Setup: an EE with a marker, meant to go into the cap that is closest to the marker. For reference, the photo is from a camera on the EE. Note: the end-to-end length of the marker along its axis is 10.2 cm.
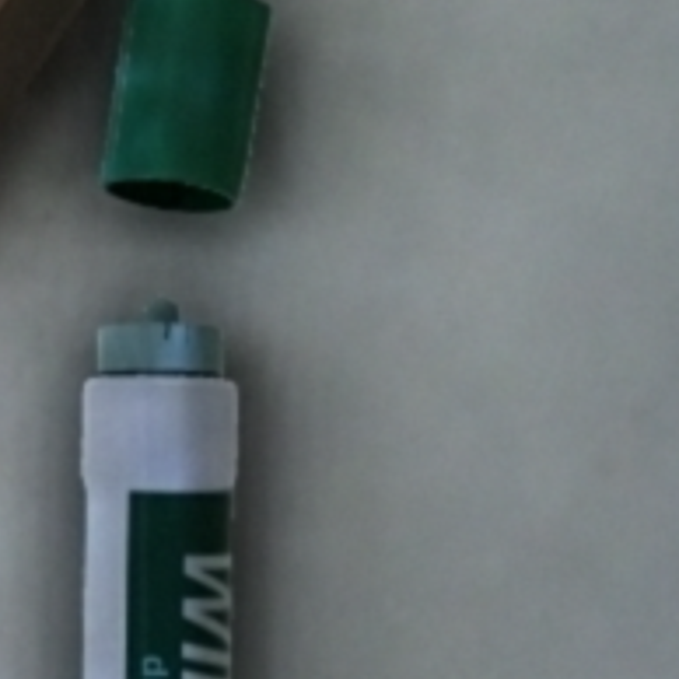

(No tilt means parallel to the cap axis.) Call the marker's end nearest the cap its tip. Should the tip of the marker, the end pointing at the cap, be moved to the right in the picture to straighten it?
Yes
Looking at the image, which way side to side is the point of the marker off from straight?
Left
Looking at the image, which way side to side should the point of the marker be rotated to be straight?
Right
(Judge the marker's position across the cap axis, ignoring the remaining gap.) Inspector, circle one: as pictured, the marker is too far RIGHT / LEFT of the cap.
Right
